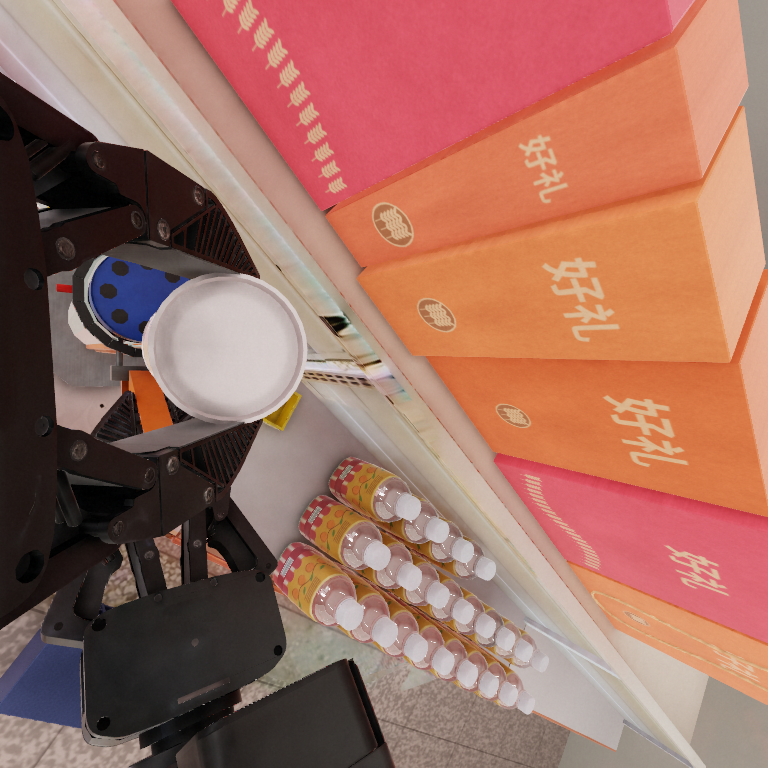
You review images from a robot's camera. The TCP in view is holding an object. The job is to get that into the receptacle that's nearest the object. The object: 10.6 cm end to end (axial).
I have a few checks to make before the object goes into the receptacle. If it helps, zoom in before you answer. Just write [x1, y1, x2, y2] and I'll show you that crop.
[0, 180, 390, 570]
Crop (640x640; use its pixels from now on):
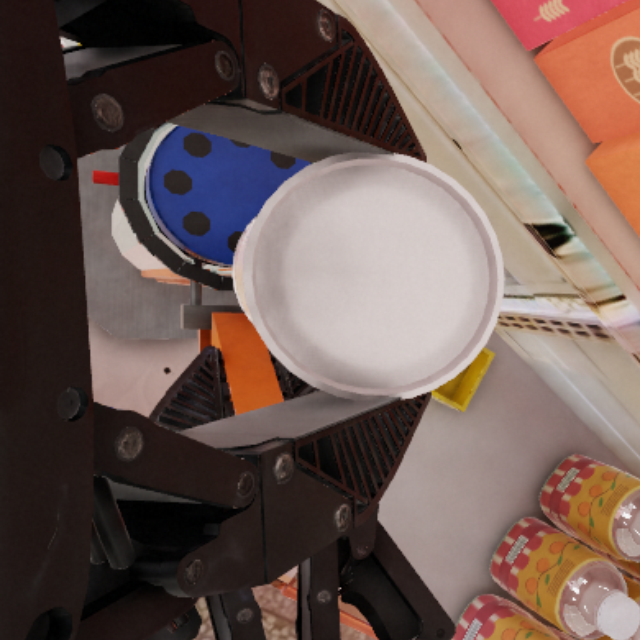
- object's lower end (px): (325, 274)
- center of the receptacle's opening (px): (242, 191)
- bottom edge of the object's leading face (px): (328, 355)
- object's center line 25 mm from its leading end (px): (335, 275)
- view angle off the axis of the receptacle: 11°
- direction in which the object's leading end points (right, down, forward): [-0.51, -0.08, 0.85]
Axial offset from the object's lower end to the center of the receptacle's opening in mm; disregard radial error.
Unclear from nearly end-on: probably 7 to 40 mm. A look from the side would help.
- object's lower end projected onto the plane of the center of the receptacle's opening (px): (305, 274)
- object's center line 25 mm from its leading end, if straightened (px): (344, 275)
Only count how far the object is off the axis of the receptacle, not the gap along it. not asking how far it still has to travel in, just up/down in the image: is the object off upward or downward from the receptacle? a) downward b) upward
a
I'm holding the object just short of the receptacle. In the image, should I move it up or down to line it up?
up
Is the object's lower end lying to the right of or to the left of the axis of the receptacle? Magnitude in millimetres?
21.7 mm right
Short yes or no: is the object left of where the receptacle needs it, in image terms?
No
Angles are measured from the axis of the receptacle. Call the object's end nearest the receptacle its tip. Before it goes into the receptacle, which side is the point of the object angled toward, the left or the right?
It's angled toward the right.
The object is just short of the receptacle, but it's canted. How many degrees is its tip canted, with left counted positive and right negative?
-7°
